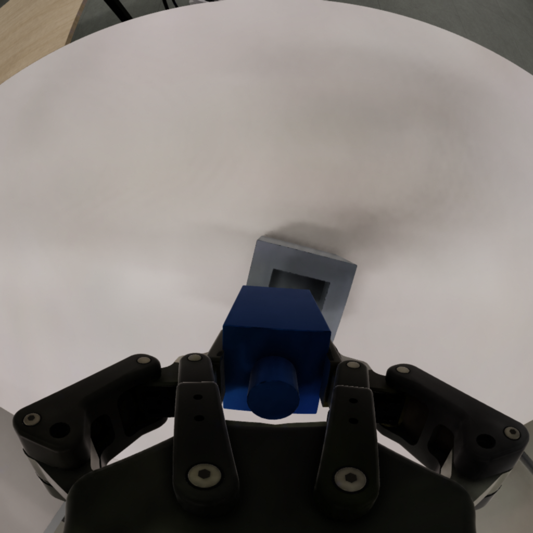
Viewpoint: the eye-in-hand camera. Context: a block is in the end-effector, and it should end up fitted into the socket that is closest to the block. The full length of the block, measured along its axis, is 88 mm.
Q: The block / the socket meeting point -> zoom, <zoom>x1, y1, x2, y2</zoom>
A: <zoom>160, 210, 390, 440</zoom>
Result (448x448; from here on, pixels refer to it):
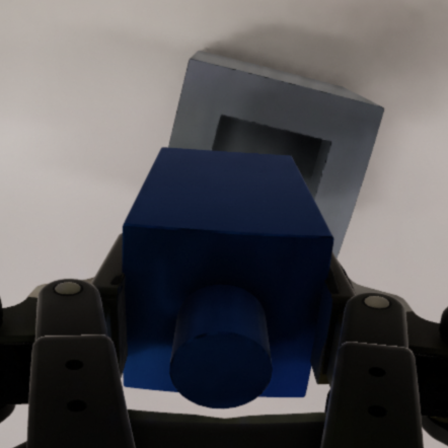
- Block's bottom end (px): (222, 213)
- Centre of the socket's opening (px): (262, 182)
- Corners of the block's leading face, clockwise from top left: (161, 146), (292, 155), (278, 272), (156, 265)
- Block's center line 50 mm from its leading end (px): (221, 281)
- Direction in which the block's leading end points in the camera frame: [0.03, -0.16, 0.99]
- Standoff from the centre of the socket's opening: 52 mm
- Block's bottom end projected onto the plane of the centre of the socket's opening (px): (222, 171)
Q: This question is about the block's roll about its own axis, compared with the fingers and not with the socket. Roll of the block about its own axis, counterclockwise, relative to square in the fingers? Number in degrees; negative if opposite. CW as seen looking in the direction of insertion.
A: -1
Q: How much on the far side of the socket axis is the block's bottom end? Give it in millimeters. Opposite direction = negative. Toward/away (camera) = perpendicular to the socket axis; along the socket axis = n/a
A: -7
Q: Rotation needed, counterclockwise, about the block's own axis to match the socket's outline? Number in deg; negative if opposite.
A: -10
